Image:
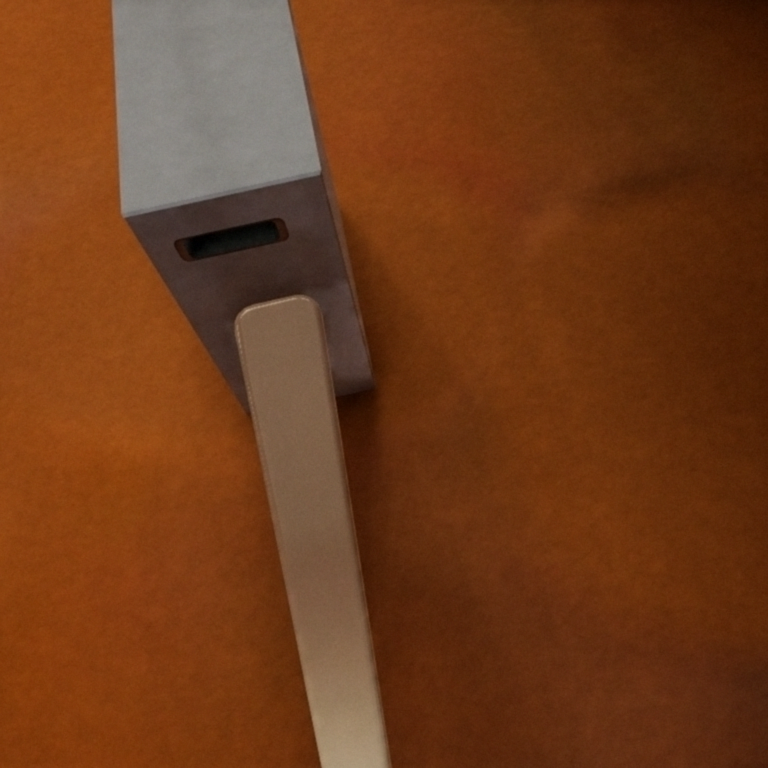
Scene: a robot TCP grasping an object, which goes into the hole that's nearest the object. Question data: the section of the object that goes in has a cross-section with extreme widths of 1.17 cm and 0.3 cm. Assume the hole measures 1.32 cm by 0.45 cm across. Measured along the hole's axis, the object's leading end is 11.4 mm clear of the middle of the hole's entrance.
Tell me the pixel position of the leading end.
(275, 303)
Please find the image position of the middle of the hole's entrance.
(232, 240)
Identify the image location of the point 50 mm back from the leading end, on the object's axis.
(343, 690)
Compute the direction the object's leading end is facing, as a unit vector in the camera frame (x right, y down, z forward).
[-0.21, -0.89, 0.40]
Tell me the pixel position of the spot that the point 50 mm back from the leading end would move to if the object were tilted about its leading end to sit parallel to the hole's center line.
(332, 690)
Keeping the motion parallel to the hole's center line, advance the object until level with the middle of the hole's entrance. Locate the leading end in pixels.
(265, 237)
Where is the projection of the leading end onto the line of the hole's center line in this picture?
(240, 307)
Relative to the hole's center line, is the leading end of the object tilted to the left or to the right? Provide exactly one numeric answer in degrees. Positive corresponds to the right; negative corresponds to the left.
-1
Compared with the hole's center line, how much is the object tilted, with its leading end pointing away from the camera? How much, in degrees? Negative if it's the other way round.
-3
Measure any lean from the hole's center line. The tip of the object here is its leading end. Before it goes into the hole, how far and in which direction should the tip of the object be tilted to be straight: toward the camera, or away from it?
3° away from the camera
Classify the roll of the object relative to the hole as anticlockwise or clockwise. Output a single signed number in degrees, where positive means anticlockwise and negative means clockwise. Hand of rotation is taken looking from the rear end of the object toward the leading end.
0
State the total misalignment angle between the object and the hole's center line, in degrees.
4 degrees
